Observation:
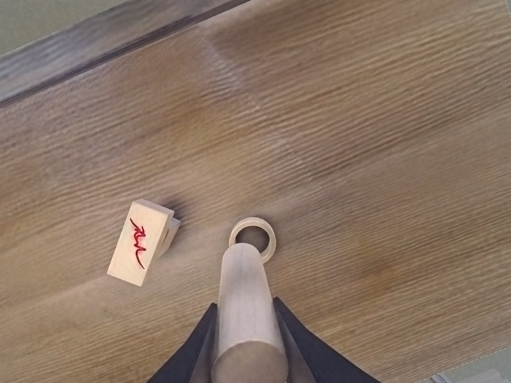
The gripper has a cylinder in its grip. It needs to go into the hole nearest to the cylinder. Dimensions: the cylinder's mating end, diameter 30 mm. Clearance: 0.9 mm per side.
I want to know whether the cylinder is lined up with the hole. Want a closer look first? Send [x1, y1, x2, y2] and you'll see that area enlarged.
[140, 173, 350, 383]
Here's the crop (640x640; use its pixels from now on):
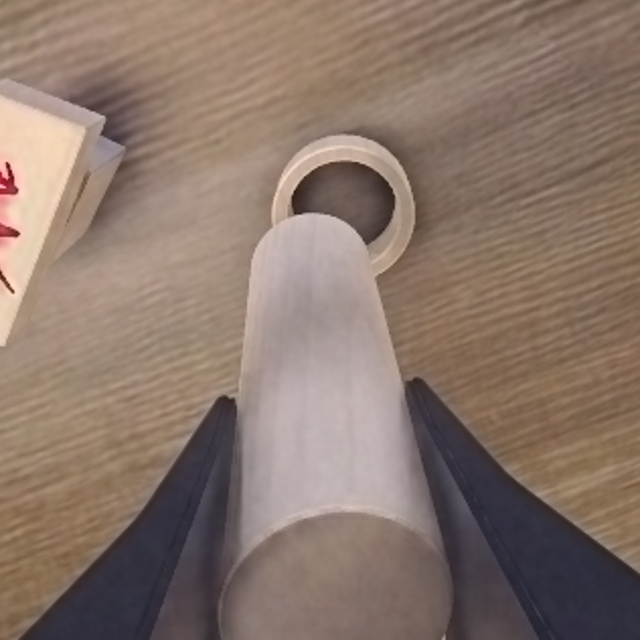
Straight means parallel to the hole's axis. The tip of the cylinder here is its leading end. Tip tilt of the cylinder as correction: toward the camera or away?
As correction, the tip should be tilted 4° away from the camera.
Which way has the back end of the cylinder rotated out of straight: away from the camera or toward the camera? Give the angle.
Away from the camera, 4°
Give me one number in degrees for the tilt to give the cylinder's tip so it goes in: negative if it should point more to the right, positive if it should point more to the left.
-5°
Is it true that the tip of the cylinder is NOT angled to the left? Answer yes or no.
no
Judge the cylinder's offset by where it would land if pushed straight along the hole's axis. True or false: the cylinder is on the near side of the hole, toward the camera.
False
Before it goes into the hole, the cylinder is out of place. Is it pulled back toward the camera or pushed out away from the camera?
Pushed out
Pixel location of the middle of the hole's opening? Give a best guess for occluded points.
[343, 215]
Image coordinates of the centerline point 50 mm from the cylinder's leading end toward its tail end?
[320, 399]
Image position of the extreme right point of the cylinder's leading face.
[370, 270]
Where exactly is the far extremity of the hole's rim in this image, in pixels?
[340, 271]
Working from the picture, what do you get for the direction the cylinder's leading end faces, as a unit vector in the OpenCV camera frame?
[-0.09, -0.18, 0.98]
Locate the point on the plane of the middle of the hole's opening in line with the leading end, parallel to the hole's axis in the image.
[315, 227]
